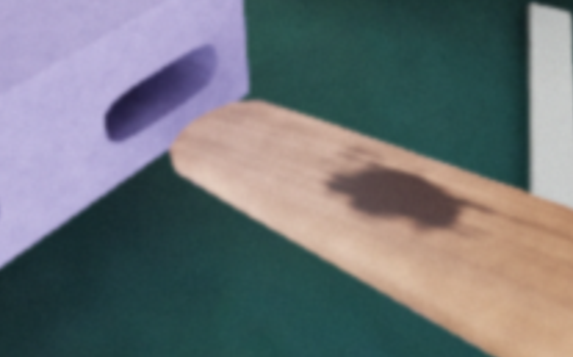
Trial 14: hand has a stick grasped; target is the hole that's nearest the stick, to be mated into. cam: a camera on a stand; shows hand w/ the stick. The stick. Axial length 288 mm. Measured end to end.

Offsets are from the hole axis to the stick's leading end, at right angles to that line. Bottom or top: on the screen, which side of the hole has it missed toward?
bottom

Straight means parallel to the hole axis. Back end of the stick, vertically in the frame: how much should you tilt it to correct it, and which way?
3°, down

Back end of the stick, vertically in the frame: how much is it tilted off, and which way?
3°, up

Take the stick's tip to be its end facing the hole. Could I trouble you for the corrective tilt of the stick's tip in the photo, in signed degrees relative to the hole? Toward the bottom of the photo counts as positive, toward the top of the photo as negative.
-3°

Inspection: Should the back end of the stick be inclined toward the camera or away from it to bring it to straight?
The back end should be inclined 4° away from the camera.

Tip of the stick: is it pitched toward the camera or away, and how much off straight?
Away, 4°

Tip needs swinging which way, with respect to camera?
Toward the camera.

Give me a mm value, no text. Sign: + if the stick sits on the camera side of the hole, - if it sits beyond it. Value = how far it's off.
-4
